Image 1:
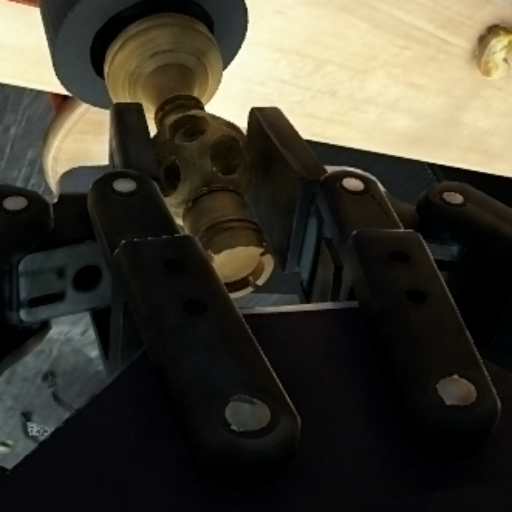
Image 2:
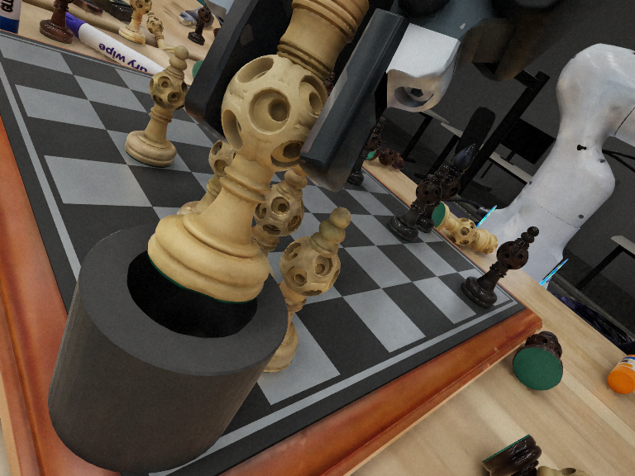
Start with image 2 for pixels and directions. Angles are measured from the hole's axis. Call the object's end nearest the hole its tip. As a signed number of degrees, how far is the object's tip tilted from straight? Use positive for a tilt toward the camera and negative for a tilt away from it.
+14°
